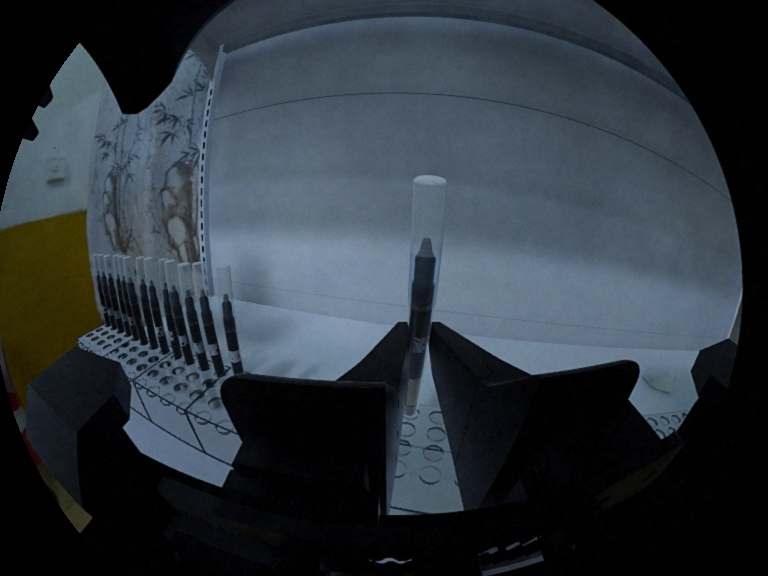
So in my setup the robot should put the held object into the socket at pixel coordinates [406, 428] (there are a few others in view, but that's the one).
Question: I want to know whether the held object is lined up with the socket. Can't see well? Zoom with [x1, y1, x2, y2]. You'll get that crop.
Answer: [360, 340, 480, 460]
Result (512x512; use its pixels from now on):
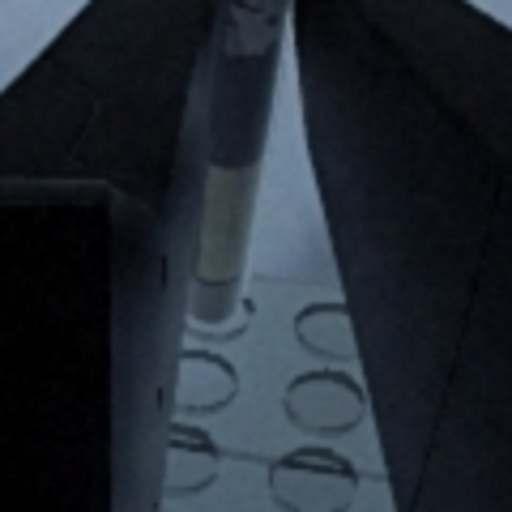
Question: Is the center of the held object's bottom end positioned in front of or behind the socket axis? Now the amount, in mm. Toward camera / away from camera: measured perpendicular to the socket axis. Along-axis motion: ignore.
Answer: 5.9 mm behind
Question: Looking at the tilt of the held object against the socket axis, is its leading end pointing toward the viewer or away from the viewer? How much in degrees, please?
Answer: 20.5° away
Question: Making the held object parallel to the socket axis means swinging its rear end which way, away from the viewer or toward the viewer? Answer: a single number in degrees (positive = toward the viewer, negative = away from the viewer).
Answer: -20.5
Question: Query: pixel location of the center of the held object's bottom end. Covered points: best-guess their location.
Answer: [211, 297]
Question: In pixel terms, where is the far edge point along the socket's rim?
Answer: [200, 350]
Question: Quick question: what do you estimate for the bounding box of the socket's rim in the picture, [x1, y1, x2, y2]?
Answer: [156, 350, 236, 407]
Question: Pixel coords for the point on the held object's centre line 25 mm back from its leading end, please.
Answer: [222, 209]
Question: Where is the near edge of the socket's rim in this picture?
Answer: [192, 407]
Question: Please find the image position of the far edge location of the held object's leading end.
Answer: [215, 268]
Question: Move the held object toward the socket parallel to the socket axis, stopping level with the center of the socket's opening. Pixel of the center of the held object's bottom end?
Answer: [203, 350]
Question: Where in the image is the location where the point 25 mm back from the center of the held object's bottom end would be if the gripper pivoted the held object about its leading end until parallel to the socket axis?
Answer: [230, 159]
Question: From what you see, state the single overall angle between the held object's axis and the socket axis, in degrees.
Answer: 20.5
